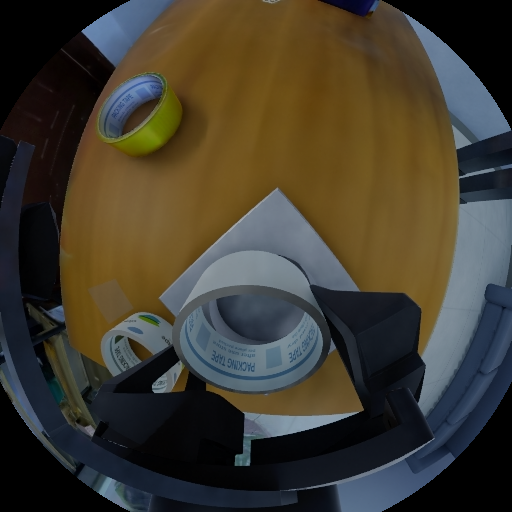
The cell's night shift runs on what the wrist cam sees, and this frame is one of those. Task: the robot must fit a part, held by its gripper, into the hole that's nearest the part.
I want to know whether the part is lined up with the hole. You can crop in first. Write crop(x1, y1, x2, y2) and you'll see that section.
crop(160, 140, 370, 350)
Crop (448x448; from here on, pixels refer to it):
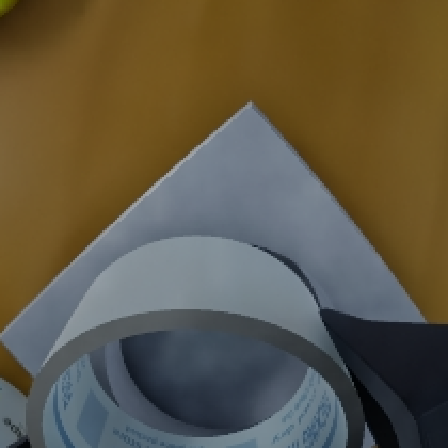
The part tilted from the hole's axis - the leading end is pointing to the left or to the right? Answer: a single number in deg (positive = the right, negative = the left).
+1.3
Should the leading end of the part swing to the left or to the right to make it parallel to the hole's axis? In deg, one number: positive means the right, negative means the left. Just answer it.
-1.3
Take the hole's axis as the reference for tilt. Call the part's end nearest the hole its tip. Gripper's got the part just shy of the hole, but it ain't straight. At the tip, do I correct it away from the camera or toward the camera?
Away
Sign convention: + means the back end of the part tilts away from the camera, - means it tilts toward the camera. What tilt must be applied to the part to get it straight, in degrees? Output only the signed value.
-13.1
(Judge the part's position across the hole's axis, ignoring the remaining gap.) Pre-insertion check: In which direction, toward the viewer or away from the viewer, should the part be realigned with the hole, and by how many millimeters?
Away from the viewer, 7 mm
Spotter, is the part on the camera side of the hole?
Yes
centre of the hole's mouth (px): (225, 363)
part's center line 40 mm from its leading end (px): (193, 444)
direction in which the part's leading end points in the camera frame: [0.02, -0.34, 0.94]
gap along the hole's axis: 12 mm
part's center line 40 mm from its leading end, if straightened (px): (195, 416)
